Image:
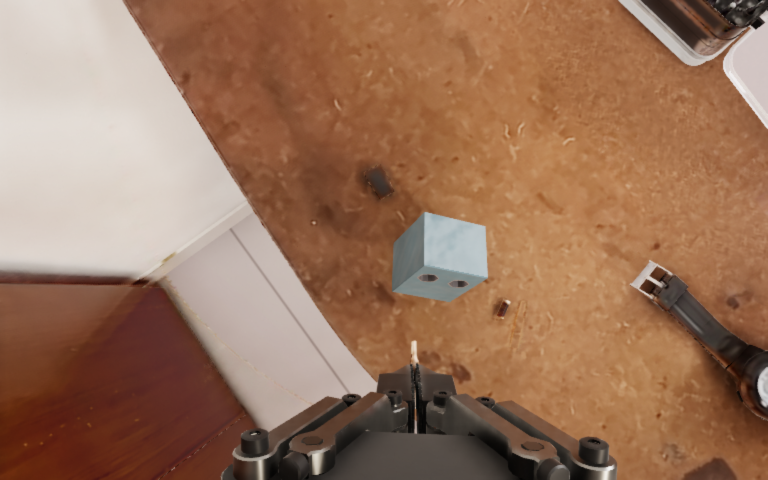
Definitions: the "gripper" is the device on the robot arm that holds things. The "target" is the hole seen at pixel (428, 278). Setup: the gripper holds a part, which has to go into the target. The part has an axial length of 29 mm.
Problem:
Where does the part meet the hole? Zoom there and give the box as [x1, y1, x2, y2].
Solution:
[340, 260, 480, 400]
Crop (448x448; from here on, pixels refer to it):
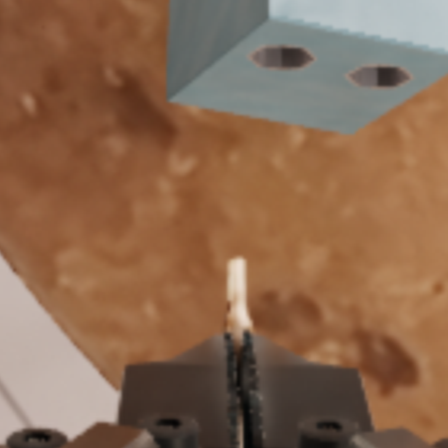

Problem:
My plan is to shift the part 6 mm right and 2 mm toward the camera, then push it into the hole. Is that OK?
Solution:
Yes. It's already straight, so go ahead.
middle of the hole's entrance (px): [281, 57]
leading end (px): [237, 260]
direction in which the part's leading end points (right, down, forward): [0.03, -0.91, 0.42]
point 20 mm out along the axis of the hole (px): [281, 188]
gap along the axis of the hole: 30 mm
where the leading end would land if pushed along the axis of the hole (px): [241, 62]
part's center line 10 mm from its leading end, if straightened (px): [236, 331]
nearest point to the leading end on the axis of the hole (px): [280, 257]
